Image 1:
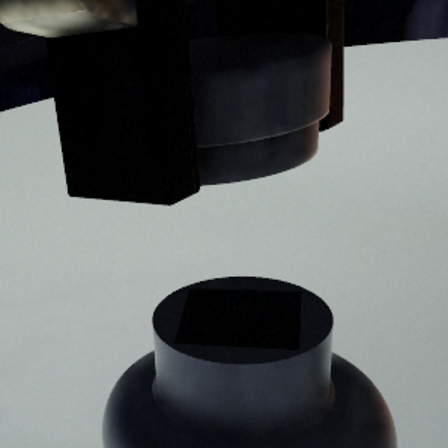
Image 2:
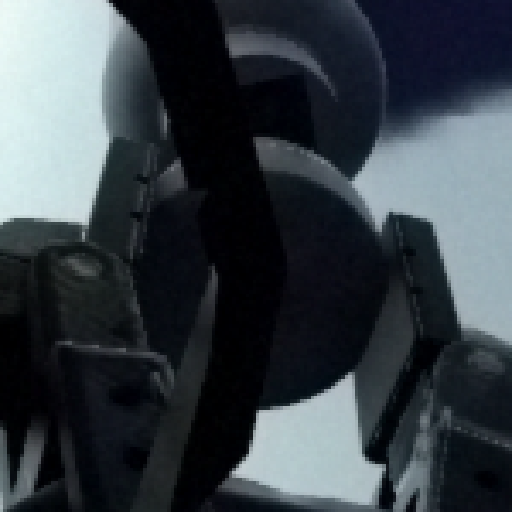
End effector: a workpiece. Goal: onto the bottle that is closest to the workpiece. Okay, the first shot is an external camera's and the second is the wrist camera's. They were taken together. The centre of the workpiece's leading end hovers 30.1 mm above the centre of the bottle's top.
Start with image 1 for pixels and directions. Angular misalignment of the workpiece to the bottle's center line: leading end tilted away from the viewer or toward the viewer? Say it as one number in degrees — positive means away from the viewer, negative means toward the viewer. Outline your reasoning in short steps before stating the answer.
If it were straight, the workpiece would be seen about 71° from end-on
It's seen about 75° from end-on
Its tail end leans 75 - 71 = 4° away from the viewer, so its leading end points toward the viewer
So: -4
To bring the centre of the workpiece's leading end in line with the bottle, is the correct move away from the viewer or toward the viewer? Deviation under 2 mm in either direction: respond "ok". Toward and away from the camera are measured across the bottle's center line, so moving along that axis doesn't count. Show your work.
Image 1: leading end at (205, 154), bottle at (239, 316)
Image 2: leading end at (251, 246), bottle at (255, 140)
Let g be the gap along the axis, d the offset away from image 1's camera, and s the offset to the right in image 1
s ≈ -5.3 mm
In image 1 it looks 28.4 mm out along the axis: 0.86 g + 0.51 d + 0.01 s = 28.4
In image 2 it looks -4.6 mm across the axis (right is positive): -1.0 d - 0.07 s = -4.6
Solving: g = 30.1 mm, d = 5.0 mm
So: Toward
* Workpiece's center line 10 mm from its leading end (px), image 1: (203, 96)
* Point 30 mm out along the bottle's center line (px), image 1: (237, 161)
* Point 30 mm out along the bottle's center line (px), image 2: (271, 206)
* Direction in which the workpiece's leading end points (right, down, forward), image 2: [-0.04, -0.43, 0.90]
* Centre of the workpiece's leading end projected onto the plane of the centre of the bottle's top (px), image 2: (237, 176)
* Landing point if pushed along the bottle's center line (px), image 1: (209, 303)
